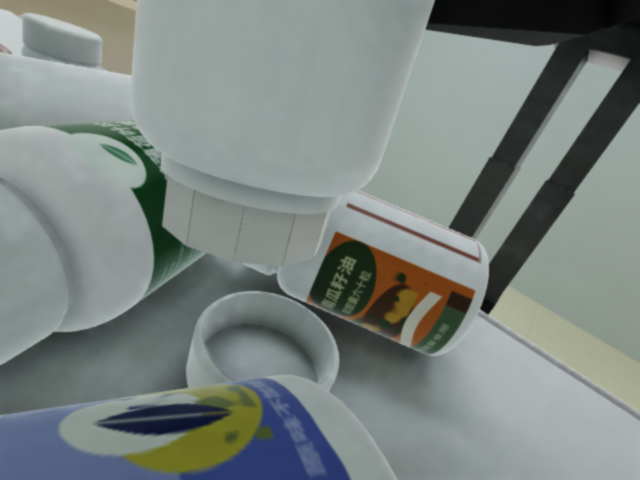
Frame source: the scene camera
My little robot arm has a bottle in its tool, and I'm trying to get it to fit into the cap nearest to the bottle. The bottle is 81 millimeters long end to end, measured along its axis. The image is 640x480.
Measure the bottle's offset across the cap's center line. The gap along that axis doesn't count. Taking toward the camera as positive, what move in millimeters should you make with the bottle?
-2.8 mm

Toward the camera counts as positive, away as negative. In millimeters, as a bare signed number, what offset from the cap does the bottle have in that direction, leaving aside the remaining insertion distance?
2.8

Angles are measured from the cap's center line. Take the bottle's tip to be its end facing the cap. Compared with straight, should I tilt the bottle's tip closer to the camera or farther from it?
Farther from the camera.

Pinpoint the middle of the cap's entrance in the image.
[272, 336]

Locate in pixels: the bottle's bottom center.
[245, 227]

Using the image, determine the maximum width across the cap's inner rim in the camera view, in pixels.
134 px

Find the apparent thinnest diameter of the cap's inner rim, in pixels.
96 px

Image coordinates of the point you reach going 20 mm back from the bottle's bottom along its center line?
[264, 136]

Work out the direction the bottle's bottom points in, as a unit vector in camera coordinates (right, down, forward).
[-0.26, 0.90, 0.35]

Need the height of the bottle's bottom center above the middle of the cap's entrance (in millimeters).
30.2 mm

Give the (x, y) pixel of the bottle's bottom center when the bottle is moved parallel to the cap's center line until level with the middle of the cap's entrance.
[216, 327]

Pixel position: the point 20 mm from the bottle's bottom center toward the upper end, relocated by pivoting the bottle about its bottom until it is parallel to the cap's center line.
[271, 140]
